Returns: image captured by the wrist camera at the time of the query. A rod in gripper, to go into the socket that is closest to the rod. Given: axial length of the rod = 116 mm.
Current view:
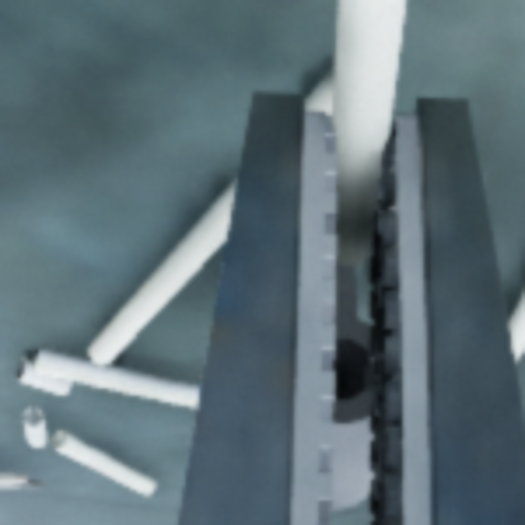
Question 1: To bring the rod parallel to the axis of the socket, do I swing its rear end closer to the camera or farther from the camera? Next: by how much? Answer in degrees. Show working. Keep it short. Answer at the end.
Leading end at (348, 244)
30 mm back along its center line: (367, 52)
If it were straight, that would be at (359, 54)
The difference has a component of 2.7 px farther from the camera
At about 8.8 px/mm, that's 2.7 / 8.8 = 0.3 mm
Its rear end leans asin(0.3 / 30) = 1° that way, so its leading end points closer to the camera
Answer: Closer, 1 deg
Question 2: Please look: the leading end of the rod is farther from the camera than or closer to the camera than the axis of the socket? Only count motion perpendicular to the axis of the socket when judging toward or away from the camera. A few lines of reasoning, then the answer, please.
Leading end at (348, 244), socket at (339, 368)
Gap along the axis ≈ 39.2 mm
Pushed straight in, it lands at (339, 391)
Its miss has a component of 23.0 px closer to the camera
Scale that way ≈ 6.42 px/mm
Offset = 23.0 / 6.42 = 3.6 mm
Answer: Closer
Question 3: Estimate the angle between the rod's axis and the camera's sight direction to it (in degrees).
32 deg
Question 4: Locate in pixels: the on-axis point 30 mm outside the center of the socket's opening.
(345, 260)
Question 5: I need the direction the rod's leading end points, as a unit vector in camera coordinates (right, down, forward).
[-0.01, 0.62, 0.78]
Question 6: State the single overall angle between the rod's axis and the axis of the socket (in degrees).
1 deg
